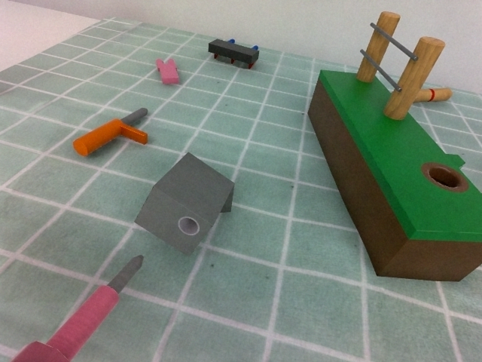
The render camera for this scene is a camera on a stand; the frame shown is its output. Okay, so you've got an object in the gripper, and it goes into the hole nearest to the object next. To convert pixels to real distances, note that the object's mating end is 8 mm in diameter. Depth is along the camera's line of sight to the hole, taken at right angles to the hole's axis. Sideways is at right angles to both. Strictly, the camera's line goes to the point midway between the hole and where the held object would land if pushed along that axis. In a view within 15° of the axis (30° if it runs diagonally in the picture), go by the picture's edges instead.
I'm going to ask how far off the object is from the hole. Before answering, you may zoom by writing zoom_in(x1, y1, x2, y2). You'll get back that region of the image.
zoom_in(60, 130, 250, 320)
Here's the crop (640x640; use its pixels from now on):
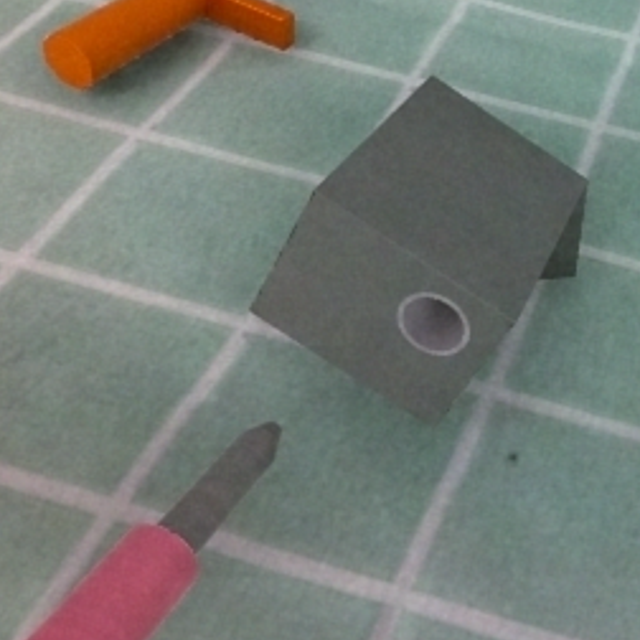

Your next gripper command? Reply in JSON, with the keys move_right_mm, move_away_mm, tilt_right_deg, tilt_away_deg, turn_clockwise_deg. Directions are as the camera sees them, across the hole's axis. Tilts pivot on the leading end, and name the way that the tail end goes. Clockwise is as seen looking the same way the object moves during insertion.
{"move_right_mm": 9.3, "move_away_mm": 5.7, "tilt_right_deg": 3, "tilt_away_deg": 2, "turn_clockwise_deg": 0}

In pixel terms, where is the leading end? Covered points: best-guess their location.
(274, 427)

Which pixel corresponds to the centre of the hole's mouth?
(433, 324)

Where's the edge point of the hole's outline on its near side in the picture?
(447, 304)

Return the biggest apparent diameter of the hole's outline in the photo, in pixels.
66

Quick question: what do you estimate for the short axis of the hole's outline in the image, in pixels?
49

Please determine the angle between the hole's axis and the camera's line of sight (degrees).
43

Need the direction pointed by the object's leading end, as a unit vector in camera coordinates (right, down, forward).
[0.25, -0.40, 0.88]

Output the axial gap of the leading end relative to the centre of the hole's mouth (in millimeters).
34

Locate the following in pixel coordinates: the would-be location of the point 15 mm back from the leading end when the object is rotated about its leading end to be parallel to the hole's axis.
(197, 529)

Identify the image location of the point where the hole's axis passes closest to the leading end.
(323, 497)

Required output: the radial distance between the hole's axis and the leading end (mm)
11

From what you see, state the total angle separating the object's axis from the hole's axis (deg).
4
